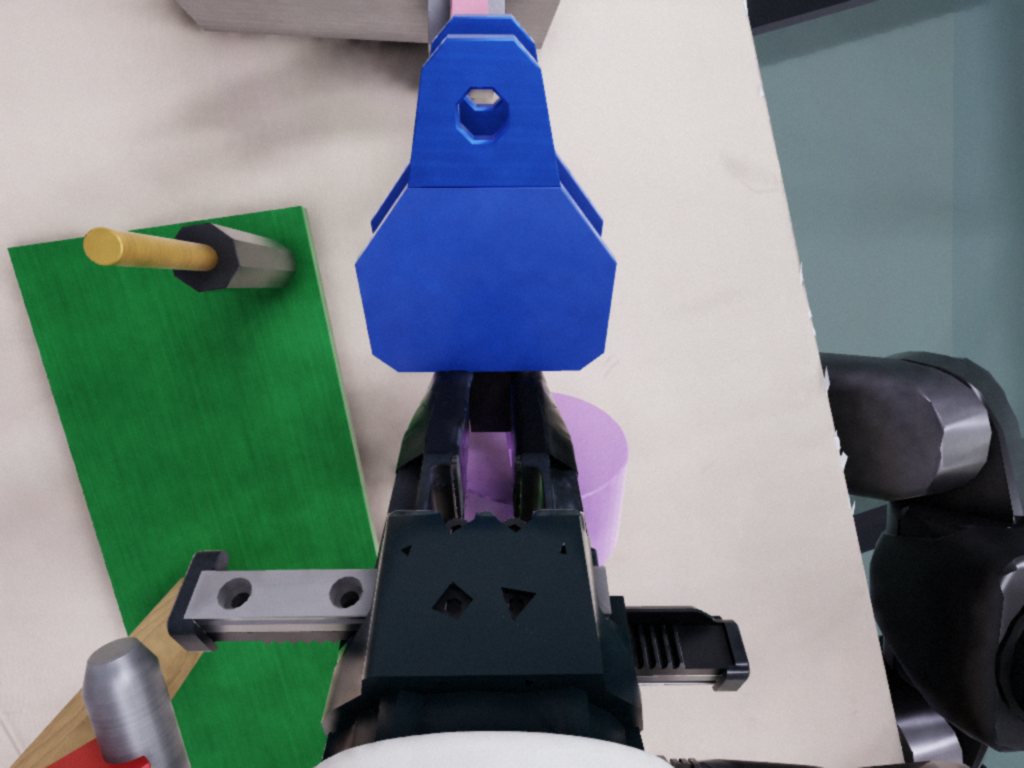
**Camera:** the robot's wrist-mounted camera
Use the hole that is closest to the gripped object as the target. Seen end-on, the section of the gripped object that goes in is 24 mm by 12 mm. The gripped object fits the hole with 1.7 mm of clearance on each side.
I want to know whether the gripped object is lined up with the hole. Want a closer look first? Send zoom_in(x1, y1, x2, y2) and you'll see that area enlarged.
zoom_in(300, 30, 810, 540)
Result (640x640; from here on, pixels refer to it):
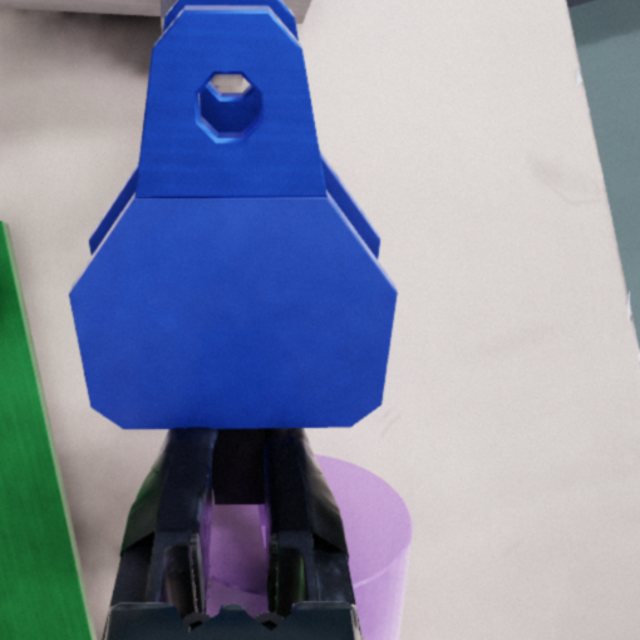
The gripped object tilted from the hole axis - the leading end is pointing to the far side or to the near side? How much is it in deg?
11 degrees to the far side
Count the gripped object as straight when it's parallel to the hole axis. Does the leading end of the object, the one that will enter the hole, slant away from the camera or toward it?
away
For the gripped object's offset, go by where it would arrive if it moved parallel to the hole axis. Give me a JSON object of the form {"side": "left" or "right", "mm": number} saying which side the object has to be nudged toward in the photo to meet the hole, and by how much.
{"side": "right", "mm": 12}
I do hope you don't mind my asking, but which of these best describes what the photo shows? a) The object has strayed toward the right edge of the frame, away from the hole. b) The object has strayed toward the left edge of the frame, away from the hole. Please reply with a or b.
b
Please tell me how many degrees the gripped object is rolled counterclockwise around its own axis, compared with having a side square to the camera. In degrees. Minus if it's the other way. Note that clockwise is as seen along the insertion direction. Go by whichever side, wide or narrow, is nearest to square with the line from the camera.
-1
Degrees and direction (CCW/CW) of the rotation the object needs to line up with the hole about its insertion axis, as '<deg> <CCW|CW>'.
5 CCW
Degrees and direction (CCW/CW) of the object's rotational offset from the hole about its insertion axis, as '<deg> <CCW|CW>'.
5 CW
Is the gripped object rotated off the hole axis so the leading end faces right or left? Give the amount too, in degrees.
0 degrees
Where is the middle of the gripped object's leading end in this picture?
(239, 470)
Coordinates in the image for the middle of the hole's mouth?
(289, 512)
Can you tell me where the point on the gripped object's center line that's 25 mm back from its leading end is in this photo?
(237, 388)
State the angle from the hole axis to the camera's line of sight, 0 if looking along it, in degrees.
55
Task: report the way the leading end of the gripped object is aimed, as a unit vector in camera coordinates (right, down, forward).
[-0.01, 0.75, 0.66]
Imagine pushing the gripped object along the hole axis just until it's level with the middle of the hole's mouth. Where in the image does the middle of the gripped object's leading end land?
(240, 512)
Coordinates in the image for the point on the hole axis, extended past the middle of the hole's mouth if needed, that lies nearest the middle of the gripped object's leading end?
(290, 470)
